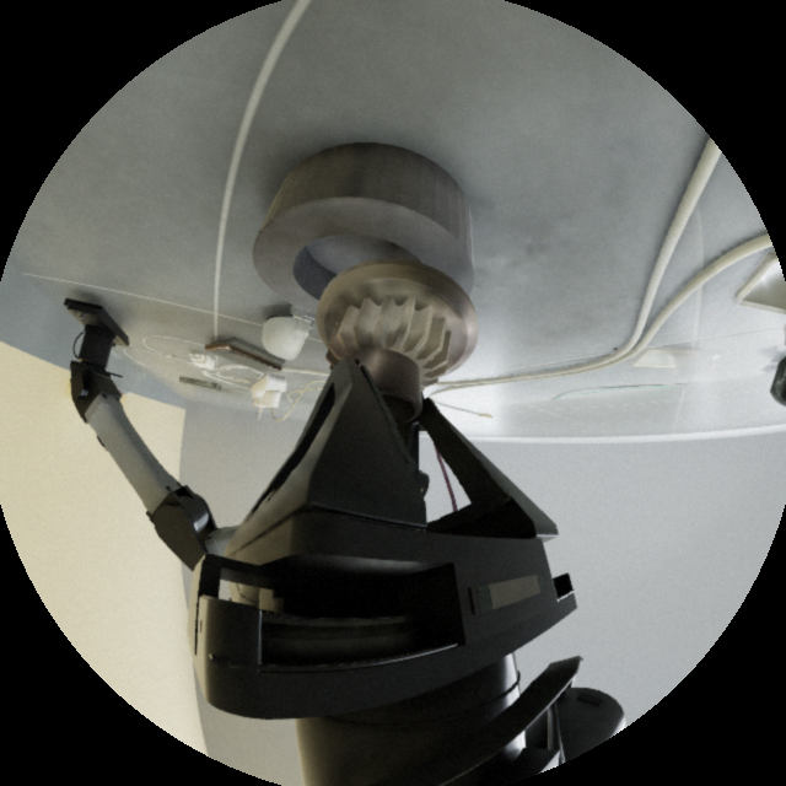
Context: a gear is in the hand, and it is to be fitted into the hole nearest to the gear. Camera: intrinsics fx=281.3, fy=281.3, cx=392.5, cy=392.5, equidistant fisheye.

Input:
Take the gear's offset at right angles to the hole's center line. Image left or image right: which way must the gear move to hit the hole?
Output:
Image left

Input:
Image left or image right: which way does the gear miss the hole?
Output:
Image right

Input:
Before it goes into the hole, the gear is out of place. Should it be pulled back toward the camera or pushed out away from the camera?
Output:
Pushed out

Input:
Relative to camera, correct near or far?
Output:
Far

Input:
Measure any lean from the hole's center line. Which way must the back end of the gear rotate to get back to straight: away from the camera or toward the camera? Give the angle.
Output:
Away from the camera, 20°

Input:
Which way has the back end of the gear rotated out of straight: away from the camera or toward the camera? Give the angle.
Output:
Toward the camera, 20°

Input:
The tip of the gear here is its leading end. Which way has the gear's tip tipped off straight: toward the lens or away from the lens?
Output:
Away from the lens, by 20°.

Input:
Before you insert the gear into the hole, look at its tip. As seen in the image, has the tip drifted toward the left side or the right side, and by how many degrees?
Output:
The right side, 5 degrees

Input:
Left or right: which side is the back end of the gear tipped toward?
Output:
Left

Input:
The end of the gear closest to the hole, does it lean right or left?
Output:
It leans right.
